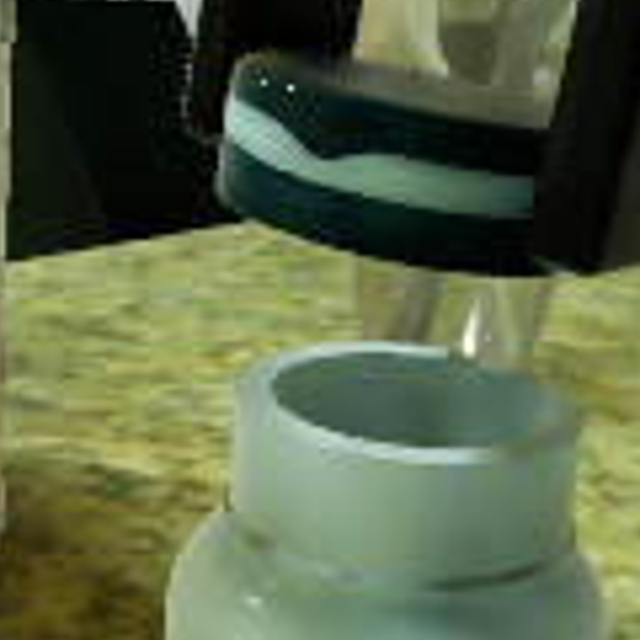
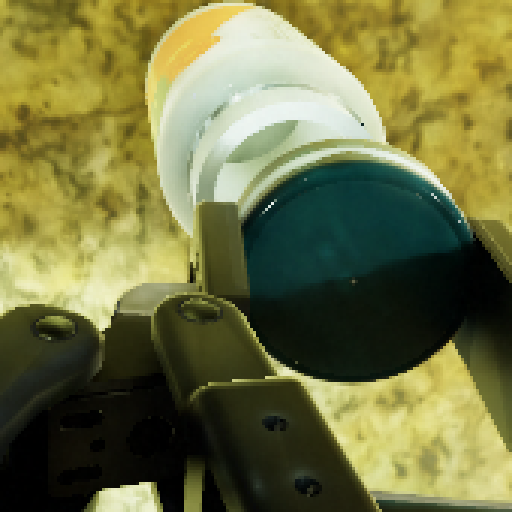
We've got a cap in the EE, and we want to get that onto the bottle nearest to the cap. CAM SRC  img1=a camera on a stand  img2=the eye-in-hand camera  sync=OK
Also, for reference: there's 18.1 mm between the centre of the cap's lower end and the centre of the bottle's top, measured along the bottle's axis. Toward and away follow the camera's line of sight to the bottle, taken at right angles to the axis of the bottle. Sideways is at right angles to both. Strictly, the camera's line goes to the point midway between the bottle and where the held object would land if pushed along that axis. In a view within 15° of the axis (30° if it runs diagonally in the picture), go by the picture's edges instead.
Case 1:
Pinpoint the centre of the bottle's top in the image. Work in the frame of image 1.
[413, 394]

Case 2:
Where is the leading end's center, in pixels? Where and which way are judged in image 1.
[401, 220]

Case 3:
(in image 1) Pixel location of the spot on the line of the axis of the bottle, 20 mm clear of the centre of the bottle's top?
[433, 215]

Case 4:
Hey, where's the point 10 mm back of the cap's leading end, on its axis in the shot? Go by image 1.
[419, 130]

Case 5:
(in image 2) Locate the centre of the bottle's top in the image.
[293, 197]

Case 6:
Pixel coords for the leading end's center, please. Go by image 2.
[340, 244]

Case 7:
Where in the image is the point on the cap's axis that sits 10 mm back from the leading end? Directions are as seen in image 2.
[349, 269]

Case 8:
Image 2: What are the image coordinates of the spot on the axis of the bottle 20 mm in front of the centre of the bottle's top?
[313, 235]

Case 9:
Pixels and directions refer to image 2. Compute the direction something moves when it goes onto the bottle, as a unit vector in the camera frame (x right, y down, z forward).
[0.00, -0.26, 0.97]

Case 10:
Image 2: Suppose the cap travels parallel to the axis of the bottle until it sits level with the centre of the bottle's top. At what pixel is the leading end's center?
[319, 209]

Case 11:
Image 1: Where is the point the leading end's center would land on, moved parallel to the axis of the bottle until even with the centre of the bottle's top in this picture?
[384, 377]

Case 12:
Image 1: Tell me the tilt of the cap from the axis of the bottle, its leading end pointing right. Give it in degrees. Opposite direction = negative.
-5

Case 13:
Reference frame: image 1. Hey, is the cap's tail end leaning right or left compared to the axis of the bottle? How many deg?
5° right

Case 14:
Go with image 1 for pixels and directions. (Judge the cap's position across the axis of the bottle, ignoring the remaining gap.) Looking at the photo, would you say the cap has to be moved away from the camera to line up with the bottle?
No

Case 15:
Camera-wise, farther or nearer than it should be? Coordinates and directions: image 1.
Farther

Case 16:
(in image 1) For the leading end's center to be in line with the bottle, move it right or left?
right
